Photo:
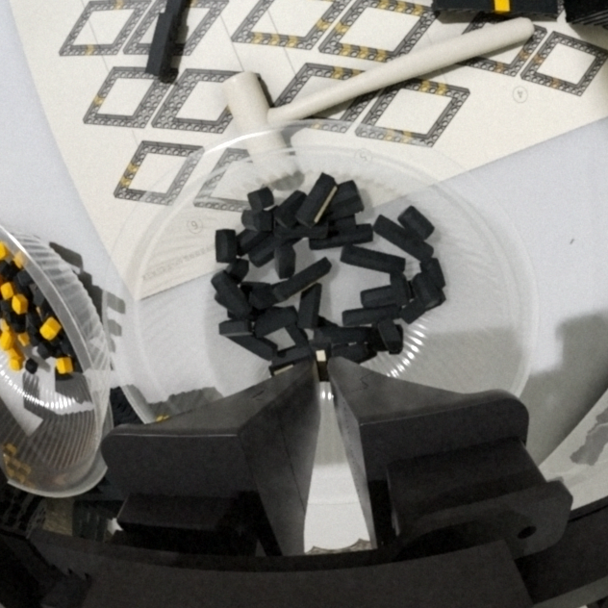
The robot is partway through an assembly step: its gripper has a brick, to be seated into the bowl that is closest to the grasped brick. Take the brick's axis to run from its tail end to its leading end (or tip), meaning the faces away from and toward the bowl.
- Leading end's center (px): (322, 357)
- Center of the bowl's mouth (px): (319, 366)
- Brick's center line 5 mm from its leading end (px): (322, 362)
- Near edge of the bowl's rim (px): (329, 146)
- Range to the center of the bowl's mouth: 15.2 cm
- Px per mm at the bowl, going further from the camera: 2.3
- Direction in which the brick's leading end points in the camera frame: [-0.06, -0.06, 1.00]
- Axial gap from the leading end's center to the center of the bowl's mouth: 4.5 mm
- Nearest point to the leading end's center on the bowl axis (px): (319, 373)
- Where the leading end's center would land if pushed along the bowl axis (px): (323, 350)
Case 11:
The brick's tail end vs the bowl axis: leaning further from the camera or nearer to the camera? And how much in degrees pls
Nearer, 11 degrees
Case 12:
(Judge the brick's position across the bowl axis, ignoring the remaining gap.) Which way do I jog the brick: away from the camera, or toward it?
away
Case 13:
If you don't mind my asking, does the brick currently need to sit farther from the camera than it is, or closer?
farther
